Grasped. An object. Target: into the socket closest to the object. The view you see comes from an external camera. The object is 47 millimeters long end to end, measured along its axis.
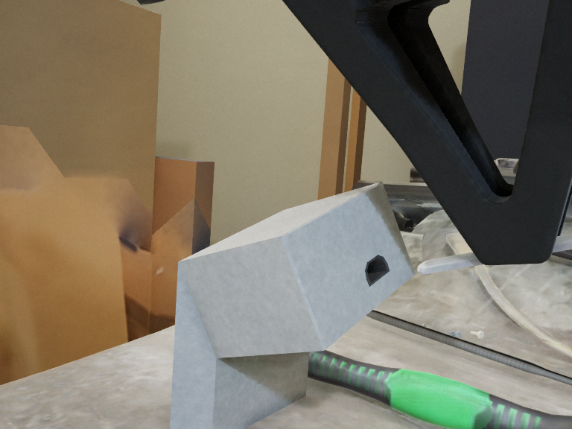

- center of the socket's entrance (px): (376, 268)
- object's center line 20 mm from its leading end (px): (497, 253)
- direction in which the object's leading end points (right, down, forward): [-0.78, 0.21, 0.58]
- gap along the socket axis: 10.6 mm
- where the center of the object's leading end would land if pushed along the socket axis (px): (382, 273)
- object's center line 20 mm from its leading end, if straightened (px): (494, 255)

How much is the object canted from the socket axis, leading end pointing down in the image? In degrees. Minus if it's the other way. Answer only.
1

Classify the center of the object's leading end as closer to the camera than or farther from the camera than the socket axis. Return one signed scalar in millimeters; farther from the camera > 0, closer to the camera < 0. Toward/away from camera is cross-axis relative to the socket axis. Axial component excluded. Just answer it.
2.1

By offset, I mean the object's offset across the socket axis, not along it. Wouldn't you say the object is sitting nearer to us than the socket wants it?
No

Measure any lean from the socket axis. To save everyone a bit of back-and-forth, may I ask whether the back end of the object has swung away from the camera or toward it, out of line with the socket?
Away

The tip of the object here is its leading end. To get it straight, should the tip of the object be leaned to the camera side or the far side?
Lean it 6° to the far side.
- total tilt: 6°
